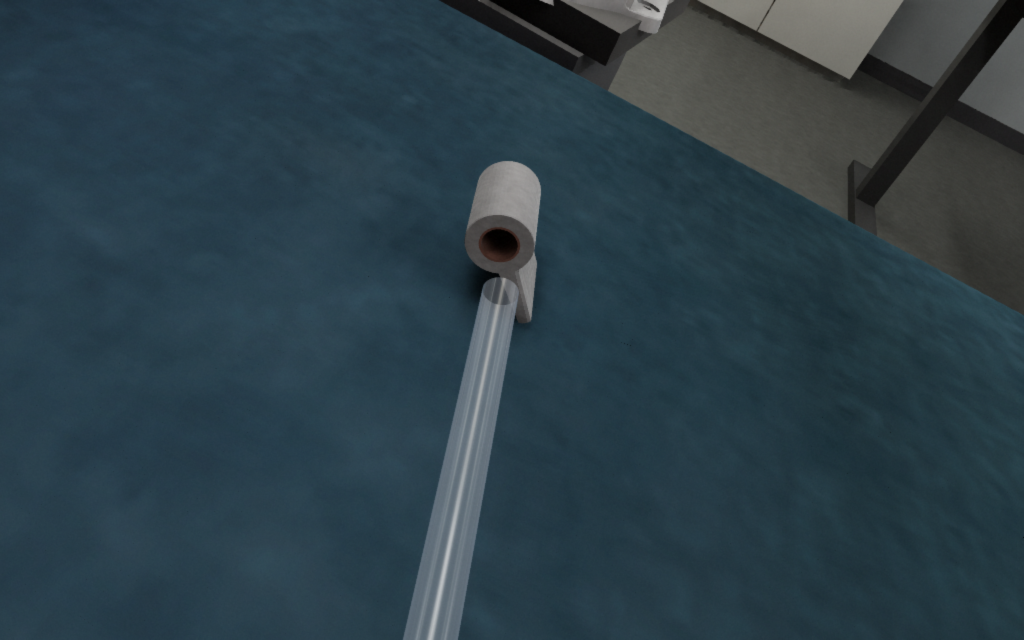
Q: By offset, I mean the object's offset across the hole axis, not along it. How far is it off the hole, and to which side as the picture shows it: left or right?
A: 3 mm to the right

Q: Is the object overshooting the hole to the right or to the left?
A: right

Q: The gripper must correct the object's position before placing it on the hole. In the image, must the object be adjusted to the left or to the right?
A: To the left

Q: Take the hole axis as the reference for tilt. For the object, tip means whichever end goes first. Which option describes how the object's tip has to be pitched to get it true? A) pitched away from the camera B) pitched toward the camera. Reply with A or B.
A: A

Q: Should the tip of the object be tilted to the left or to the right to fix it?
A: The tip should be tilted to the left.

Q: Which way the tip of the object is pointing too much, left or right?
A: It points too much to the right.

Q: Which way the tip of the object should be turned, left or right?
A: It should be turned to the left.

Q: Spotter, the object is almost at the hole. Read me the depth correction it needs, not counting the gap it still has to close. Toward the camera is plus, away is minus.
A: +3 mm

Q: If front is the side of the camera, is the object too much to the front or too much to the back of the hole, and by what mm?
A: Too much to the back, 3 mm.

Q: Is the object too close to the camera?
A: No.
